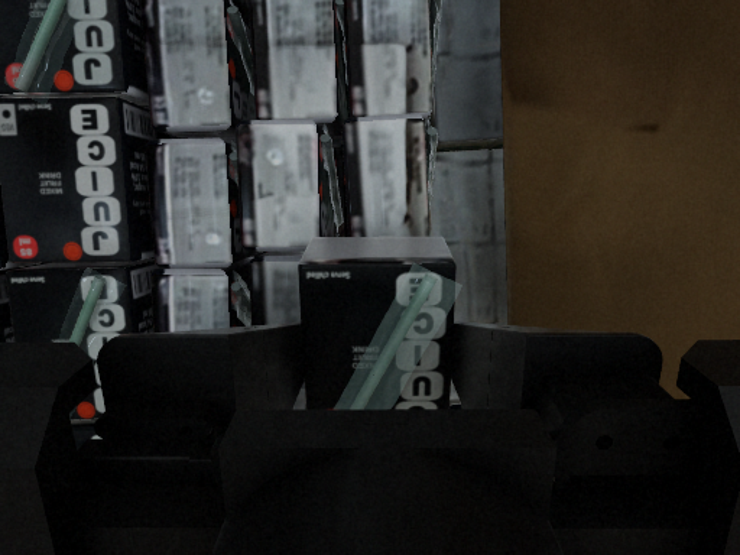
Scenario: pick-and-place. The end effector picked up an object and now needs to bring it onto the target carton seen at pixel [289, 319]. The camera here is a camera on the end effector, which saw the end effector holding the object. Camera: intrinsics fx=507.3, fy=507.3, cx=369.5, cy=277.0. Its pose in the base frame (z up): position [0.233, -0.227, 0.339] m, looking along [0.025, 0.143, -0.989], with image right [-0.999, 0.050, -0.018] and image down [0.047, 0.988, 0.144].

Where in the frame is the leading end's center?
[377, 314]
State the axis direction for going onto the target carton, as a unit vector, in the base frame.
[0.00, 0.00, -1.00]
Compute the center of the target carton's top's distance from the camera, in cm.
20.4 cm
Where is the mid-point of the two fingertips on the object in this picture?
[380, 332]
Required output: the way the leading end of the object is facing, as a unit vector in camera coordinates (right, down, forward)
[0.02, -0.33, 0.94]
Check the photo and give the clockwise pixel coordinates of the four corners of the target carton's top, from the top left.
[247, 256], [328, 255], [330, 380], [252, 380]
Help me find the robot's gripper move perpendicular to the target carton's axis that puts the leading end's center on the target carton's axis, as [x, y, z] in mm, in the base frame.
[35.1, 2.5, 0.0]
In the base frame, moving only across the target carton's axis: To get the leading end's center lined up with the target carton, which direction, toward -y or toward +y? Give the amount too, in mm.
+y, 2.5 mm
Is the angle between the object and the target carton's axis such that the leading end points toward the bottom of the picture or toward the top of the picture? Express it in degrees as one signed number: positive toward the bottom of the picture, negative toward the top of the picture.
-11
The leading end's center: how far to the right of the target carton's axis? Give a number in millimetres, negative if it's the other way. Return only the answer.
34.9
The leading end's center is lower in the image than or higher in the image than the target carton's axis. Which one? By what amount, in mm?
higher, 4.3 mm
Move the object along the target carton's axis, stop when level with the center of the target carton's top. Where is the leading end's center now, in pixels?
[377, 308]
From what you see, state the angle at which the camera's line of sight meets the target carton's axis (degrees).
16°
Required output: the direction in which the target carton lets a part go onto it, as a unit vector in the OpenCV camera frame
[0.02, -0.14, 0.99]
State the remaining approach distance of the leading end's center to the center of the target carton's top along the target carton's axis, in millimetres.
9.6 mm
